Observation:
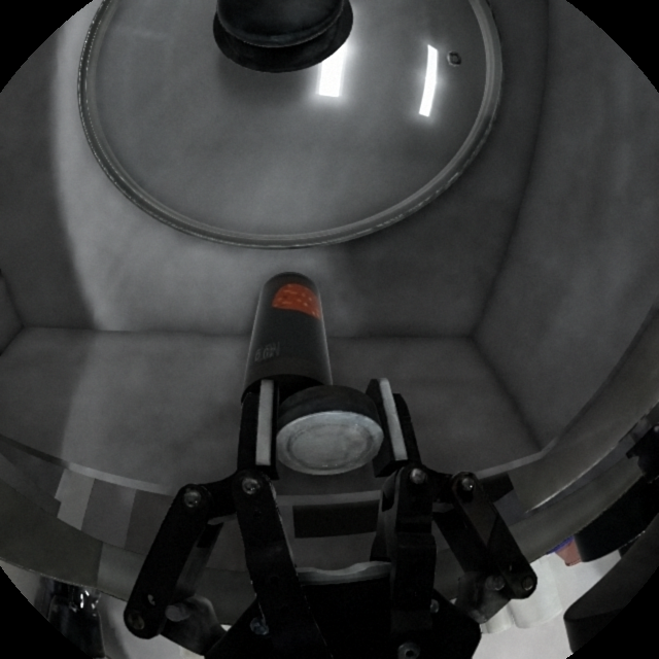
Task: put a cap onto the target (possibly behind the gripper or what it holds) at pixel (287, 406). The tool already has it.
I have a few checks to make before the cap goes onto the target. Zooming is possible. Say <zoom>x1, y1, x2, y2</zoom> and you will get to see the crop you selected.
<zoom>180, 170, 490, 480</zoom>
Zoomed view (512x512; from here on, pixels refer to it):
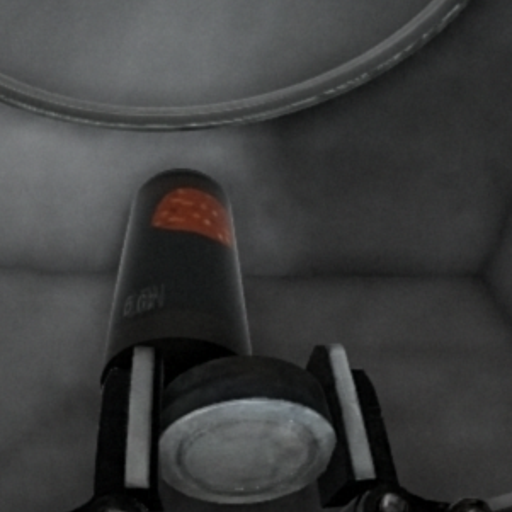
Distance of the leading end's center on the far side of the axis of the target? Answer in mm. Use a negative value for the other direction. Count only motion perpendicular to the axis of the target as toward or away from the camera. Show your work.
Leading end at [241, 416], target at [178, 390]
Gap along the axis ≈ 11.1 mm
Pushed straight on, it lands at [237, 380]
Its miss has a component of 7.9 px toward the camera
Scale that way ≈ 2.38 px/mm
Offset = 7.9 / 2.38 = 3.3 mm
Answer: -3.3
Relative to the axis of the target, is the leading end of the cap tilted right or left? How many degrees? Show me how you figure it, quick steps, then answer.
Leading end at [241, 416]
10 mm back along its center line: [245, 450]
If it were straight, that would be at [245, 452]
The difference has a component of 0.4 px left
At about 4.49 px/mm, that's 0.4 / 4.49 = 0.1 mm
Its back end leans asin(0.1 / 10) = 1° that way, so its leading end points right
Answer: right, 1°
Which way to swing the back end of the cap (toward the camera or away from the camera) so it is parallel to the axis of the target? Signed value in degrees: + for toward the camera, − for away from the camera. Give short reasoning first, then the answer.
If it were straight, the cap would be seen about 56° from end-on
It's seen about 51° from end-on
Its back end leans 56 - 51 = 5° toward the camera, so its leading end points away from the camera
Answer: -5
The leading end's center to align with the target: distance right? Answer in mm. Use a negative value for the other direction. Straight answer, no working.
-15.3
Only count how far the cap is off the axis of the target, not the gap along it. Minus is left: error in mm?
15.3 mm
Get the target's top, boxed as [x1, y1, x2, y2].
[99, 336, 255, 431]
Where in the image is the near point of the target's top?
[171, 336]
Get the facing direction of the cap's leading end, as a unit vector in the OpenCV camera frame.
[-0.09, -0.53, 0.84]
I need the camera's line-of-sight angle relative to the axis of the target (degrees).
53°
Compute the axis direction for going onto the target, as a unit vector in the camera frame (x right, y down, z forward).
[-0.10, -0.60, 0.79]
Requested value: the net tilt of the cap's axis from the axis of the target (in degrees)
5°
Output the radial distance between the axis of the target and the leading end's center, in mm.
15.7 mm
